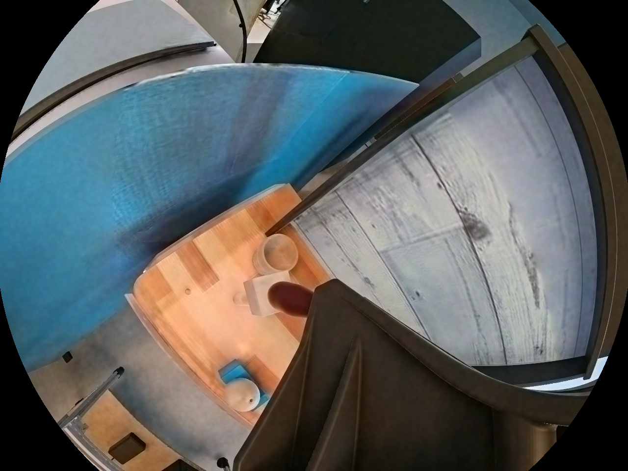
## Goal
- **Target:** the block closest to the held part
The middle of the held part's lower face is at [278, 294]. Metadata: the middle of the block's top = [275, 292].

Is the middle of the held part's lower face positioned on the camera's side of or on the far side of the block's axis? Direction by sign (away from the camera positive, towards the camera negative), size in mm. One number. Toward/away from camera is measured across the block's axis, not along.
-4.4
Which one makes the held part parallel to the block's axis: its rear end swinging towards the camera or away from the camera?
towards
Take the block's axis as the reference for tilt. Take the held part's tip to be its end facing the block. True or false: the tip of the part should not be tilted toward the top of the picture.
True
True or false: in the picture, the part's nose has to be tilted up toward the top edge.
False
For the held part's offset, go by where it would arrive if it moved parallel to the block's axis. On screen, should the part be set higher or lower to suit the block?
higher
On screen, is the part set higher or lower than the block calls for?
lower
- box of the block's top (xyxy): [251, 269, 298, 317]
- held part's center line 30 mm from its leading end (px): [303, 303]
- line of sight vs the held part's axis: 28°
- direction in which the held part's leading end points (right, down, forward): [-0.58, 0.08, 0.81]
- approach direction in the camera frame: [-0.51, 0.28, 0.82]
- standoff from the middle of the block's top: 15.4 mm
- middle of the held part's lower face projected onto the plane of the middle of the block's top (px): [270, 295]
